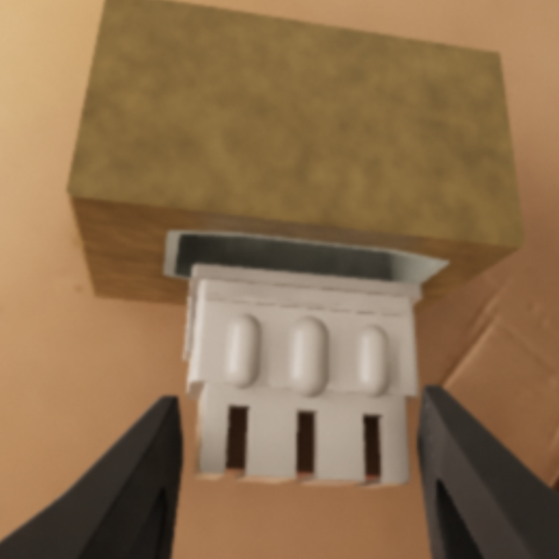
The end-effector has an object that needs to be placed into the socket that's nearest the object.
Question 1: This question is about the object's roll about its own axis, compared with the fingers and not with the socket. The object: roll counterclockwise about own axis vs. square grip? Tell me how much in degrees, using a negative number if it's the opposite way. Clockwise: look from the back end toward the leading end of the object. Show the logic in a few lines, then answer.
Across its leading end, its midline runs from (190, 281) to (403, 300)
Square in the fingers, that would run from (191, 288) to (409, 293)
So it's rolled about 12° clockwise
So: -12
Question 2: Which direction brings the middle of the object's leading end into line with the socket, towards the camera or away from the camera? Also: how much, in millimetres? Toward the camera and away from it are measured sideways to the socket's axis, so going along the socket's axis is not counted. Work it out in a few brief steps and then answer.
Leading end at (299, 291), socket at (298, 268)
Gap along the axis ≈ 0.6 mm
Pushed straight in, it lands at (299, 288)
Its miss has a component of 19.5 px away from the camera
Scale that way ≈ 1.66 px/mm
Offset = 19.5 / 1.66 = 11.7 mm
So: 11.7 mm towards
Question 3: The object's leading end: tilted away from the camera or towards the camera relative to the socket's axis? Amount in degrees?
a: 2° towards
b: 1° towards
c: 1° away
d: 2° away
d
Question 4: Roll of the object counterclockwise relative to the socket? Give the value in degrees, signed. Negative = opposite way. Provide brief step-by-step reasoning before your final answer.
Across its leading end, its midline runs from (190, 281) to (403, 300)
Matched to the socket, that would run from (190, 280) to (402, 301)
So it's rolled about 1° counterclockwise
So: 1
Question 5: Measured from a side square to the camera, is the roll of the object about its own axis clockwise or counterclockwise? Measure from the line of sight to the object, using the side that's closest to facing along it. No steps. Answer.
Clockwise
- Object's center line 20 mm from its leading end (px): (297, 395)
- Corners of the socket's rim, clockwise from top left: (180, 229), (442, 258), (389, 299), (173, 278)
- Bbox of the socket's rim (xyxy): [173, 229, 442, 299]
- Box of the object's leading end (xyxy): [187, 262, 423, 315]
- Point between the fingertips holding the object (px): (299, 417)
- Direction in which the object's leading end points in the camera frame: [0.04, -0.89, 0.45]
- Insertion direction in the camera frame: [0.05, -0.91, 0.42]
